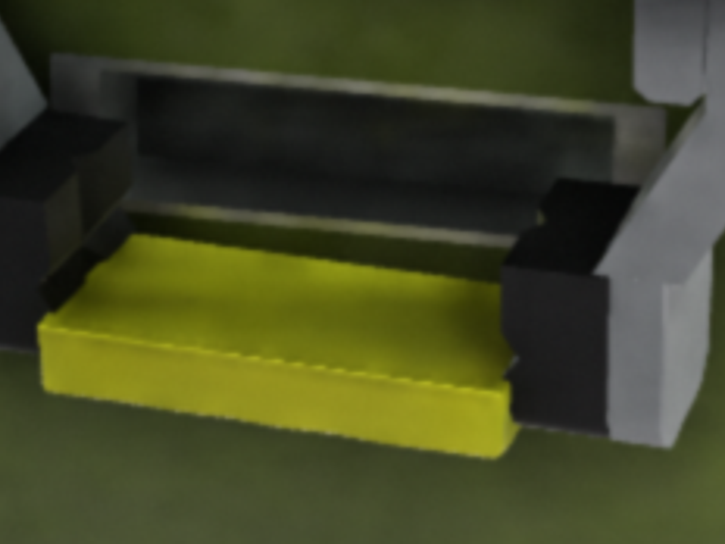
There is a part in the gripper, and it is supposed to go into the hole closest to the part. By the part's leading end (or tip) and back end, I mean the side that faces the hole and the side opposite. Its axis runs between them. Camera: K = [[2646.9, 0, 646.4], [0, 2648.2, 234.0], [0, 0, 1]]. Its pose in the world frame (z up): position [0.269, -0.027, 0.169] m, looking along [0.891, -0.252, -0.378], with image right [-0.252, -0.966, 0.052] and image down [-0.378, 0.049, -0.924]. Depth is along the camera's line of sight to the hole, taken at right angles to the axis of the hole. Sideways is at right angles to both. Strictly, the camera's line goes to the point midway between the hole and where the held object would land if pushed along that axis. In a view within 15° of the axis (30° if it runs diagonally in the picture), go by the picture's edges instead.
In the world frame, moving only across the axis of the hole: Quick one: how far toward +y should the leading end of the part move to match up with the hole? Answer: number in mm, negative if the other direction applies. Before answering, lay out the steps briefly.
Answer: Move to the right ≈ -5.7 mm, along [-0.32, -0.82, -0.47]
Move further from the camera ≈ -9.8 mm, along [0.17, 0.44, -0.88]
y: -5.7 × -0.82 + -9.8 × 0.44 = 0.4 mm
Answer: 0.4
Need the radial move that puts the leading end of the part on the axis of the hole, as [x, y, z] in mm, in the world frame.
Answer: [0.1, 0.3, 11.4]
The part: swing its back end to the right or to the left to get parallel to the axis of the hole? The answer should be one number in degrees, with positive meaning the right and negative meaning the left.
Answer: 4
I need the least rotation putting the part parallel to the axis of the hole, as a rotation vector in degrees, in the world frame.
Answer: [2, 4, 7]
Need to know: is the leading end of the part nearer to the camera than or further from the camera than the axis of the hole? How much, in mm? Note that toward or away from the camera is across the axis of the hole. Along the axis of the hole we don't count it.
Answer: 9.8 mm further
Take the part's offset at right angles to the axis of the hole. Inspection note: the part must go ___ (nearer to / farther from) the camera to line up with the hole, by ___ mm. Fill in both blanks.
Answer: Nearer to, 9.8 mm
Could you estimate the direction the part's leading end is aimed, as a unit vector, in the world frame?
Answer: [0.88, -0.48, 0.08]
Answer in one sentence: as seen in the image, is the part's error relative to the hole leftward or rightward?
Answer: Its error is rightward.
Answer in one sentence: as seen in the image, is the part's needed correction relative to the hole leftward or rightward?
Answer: Its needed correction is leftward.
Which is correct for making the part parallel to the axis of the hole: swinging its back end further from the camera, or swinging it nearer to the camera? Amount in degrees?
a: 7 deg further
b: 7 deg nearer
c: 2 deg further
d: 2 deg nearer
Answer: b
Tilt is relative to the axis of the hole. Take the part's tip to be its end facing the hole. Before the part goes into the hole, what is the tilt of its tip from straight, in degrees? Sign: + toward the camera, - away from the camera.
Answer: +7°
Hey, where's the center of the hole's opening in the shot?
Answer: (354, 157)
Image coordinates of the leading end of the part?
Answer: (342, 294)
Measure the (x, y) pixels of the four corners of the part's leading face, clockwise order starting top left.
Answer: (126, 231), (564, 292), (563, 358), (131, 296)
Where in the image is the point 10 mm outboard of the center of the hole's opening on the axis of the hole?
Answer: (329, 195)
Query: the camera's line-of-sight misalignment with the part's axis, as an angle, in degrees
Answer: 34
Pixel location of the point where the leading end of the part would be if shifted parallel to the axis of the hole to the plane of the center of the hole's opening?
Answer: (356, 269)
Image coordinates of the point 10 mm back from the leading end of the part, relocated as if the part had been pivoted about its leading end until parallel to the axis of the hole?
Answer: (316, 337)
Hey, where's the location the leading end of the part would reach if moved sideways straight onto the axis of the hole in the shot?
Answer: (339, 180)
